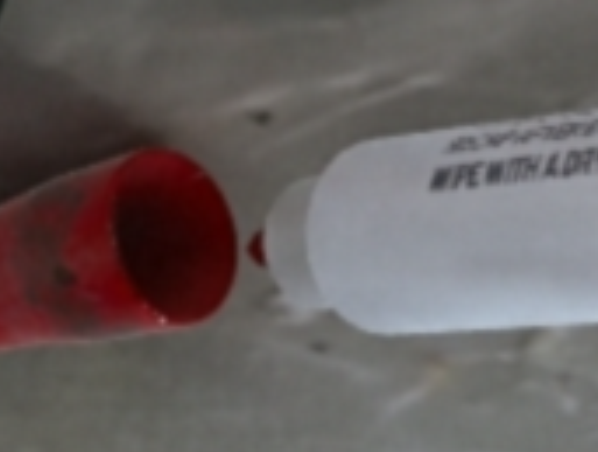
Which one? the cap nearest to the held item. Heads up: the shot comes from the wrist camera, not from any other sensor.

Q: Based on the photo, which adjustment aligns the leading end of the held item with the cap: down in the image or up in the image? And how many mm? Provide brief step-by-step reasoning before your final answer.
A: Leading end at (249, 249), cap at (176, 235)
Gap along the axis ≈ 6.9 mm
Pushed straight in, it lands at (177, 267)
Its miss has a component of 31.5 px down in the image
Scale that way ≈ 13.14 px/mm
Offset = 31.5 / 13.14 = 2.4 mm
Answer: up, 2.4 mm
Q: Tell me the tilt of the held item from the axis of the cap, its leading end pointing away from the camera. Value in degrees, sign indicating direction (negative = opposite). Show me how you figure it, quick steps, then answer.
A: If it were straight, the held item would be seen about 50° from end-on
It's seen about 37° from end-on
Its rear end leans 50 - 37 = 13° towards the camera, so its leading end points away from the camera
Answer: 13
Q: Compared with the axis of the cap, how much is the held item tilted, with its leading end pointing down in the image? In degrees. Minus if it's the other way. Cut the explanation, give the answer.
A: -5
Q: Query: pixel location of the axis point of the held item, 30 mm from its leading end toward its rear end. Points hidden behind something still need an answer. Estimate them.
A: (536, 222)
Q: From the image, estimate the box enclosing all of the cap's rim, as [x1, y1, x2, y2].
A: [112, 154, 235, 316]
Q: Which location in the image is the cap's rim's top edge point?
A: (154, 154)
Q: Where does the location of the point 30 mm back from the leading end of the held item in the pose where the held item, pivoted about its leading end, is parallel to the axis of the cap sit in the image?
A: (591, 165)
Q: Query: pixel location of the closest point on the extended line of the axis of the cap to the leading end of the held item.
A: (248, 217)
